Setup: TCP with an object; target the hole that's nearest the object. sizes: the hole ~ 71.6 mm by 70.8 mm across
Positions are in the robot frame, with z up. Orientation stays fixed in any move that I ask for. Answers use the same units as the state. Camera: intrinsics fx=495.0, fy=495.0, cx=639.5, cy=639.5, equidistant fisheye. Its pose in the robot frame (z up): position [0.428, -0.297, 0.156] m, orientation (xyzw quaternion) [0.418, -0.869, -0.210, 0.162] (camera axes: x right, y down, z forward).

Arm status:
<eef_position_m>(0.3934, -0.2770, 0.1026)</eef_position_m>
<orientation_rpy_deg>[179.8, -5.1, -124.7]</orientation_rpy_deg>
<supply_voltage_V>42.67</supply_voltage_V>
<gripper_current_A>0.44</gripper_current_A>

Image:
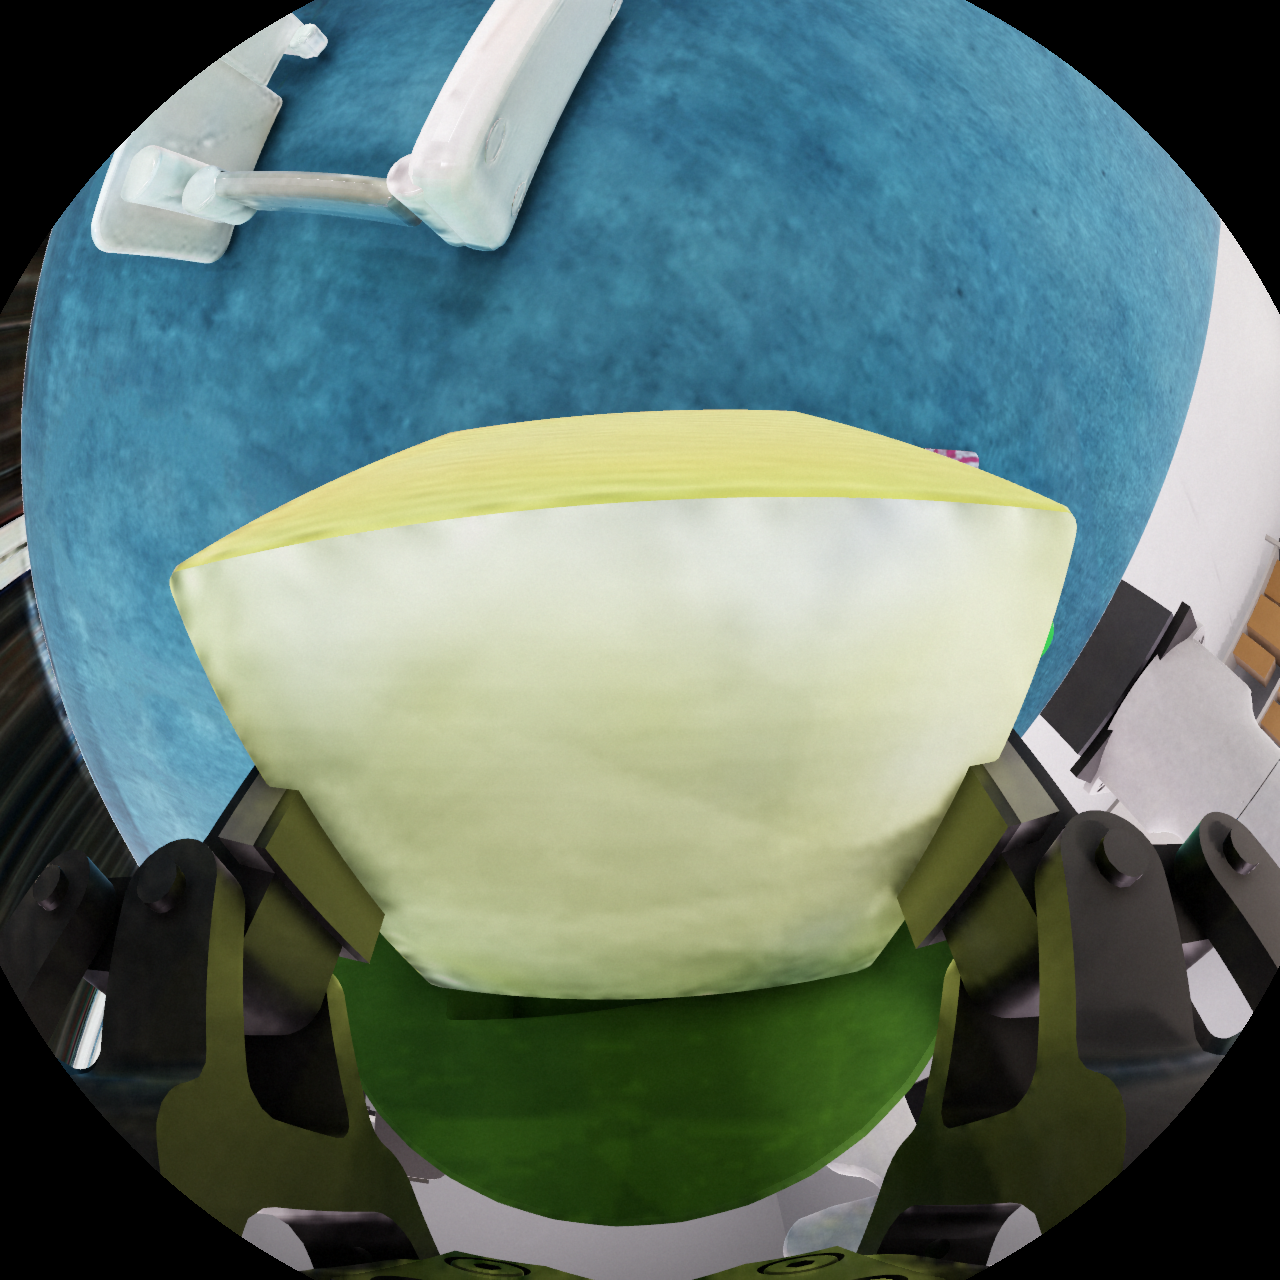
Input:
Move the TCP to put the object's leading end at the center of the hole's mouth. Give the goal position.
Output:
(0.3873, -0.2624, 0.0983)
